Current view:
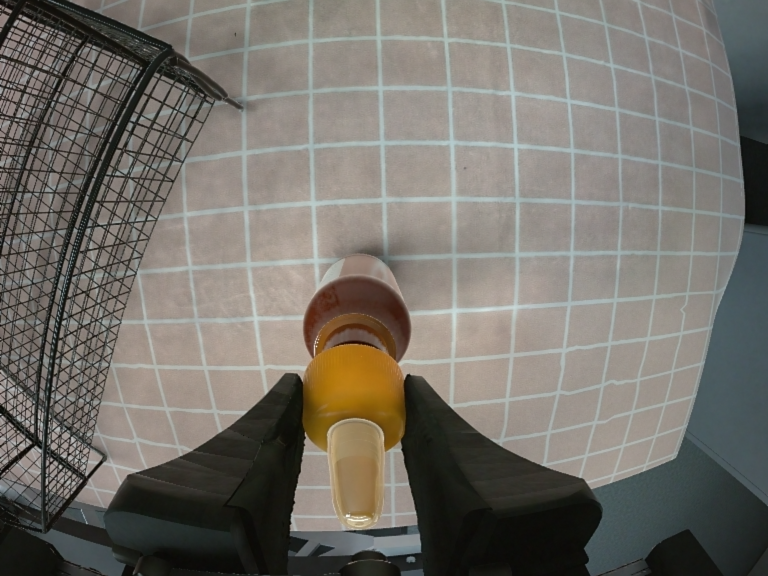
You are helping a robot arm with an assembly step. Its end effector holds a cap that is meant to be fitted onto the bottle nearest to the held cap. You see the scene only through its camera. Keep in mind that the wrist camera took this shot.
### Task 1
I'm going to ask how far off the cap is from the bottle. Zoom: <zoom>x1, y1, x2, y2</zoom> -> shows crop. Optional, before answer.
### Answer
<zoom>160, 236, 500, 576</zoom>
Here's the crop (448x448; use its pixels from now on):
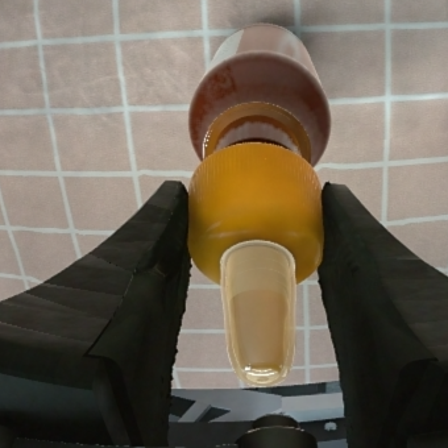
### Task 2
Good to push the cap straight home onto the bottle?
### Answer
Not yet. Tilt the cap's back end 15.8 deg to the near side, pivoting on its leading end. Then slide it straight on.
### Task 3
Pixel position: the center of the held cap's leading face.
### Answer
[255, 194]
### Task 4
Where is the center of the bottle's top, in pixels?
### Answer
[256, 182]
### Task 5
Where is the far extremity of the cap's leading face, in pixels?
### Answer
[253, 238]
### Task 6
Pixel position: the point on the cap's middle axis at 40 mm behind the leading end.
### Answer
[256, 336]
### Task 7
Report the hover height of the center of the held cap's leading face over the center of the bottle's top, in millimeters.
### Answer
6.3 mm
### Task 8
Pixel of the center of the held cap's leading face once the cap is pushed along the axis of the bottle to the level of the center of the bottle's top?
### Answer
[255, 183]
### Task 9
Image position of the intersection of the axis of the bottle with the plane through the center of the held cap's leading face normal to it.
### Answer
[256, 193]
